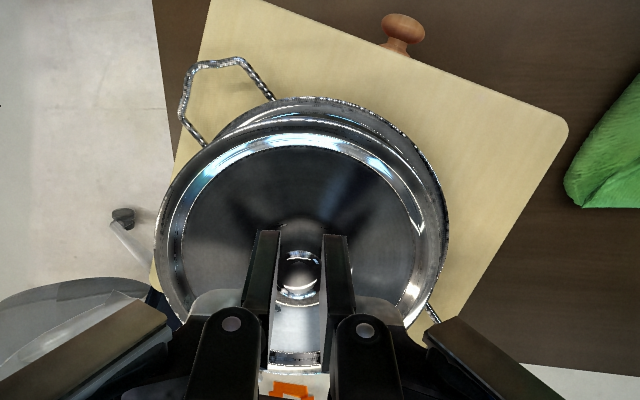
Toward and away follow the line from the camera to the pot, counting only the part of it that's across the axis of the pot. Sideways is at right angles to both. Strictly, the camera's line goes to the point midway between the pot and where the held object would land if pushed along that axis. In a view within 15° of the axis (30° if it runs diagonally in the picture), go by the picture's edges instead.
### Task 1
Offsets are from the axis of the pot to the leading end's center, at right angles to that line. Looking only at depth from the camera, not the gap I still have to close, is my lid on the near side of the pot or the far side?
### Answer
It's on the far side.
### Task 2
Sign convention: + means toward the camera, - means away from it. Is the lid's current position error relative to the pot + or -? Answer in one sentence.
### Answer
The error is -.
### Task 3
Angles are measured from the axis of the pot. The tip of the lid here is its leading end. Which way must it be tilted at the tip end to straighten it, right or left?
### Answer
right
